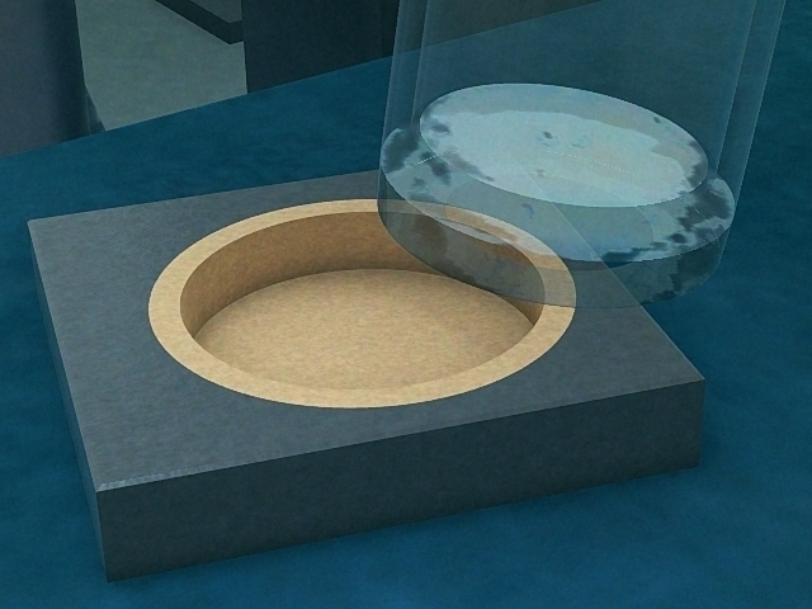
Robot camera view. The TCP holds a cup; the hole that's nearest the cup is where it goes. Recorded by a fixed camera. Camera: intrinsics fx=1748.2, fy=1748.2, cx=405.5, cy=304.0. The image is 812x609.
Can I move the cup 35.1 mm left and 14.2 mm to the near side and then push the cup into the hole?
No. Tilt the cup's top 8 degrees left, pivoting on its bottom. Then make that move, and slide it straight in.
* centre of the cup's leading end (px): [548, 223]
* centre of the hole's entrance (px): [362, 292]
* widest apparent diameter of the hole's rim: 364 px
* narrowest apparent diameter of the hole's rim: 177 px
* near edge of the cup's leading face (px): [558, 308]
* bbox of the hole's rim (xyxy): [180, 211, 543, 389]
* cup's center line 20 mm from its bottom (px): [566, 127]
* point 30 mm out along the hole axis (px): [357, 144]
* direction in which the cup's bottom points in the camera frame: [-0.12, 0.86, 0.49]
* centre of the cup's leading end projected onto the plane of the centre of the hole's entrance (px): [548, 255]
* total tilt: 8 degrees
